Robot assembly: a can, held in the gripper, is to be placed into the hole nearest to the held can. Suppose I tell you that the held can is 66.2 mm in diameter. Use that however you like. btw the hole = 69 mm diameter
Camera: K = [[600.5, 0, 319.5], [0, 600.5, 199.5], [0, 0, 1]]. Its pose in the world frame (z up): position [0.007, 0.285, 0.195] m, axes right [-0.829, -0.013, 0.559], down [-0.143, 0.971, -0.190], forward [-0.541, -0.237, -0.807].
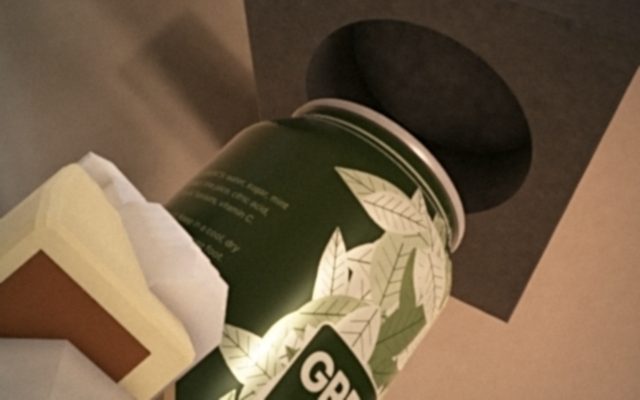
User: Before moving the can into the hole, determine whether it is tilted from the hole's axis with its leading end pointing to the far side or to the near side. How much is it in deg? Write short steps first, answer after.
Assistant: Leading end at [373, 181]
50 mm back along its center line: [249, 325]
If it were straight, that would be at [268, 334]
The difference has a component of 5.5 px to the far side
At about 1.4 px/mm, that's 5.5 / 1.4 = 3.9 mm
Its back end leans asin(3.9 / 50) = 4° that way, so its leading end points to the near side
=> 4 degrees to the near side
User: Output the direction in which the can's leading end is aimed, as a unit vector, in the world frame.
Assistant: [-0.64, -0.76, 0.11]
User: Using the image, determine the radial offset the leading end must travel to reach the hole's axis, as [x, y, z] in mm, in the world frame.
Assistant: [0.0, 0.0, -0.2]
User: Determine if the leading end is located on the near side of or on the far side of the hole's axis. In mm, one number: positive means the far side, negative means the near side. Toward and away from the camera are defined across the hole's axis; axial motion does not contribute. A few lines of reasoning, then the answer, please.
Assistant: Leading end at [373, 181], hole at [409, 128]
Gap along the axis ≈ 22.8 mm
Pushed straight in, it lands at [410, 127]
Its miss has a component of 0.4 px to the near side
Scale that way ≈ 2.37 px/mm
Offset = 0.4 / 2.37 = 0.2 mm
=> -0.2
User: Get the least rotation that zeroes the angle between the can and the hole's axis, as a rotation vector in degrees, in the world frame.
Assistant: [5, -4, 3]
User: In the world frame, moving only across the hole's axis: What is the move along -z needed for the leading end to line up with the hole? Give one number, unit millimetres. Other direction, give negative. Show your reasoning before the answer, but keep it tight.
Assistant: Move right ≈ -0.1 mm, along [-0.73, 0.55, 0.40]
Move to the far side ≈ 0.2 mm, along [-0.32, 0.24, -0.92]
z: -0.1 × 0.4 + 0.2 × -0.92 = -0.2 mm
=> 0.2
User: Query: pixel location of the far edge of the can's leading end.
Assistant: [347, 220]
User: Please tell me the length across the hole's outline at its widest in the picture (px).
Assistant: 247
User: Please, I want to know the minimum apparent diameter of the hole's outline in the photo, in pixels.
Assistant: 167
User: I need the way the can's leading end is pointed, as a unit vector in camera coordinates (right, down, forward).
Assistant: [0.60, -0.67, 0.44]
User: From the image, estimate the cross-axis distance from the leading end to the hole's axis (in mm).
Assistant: 0.2
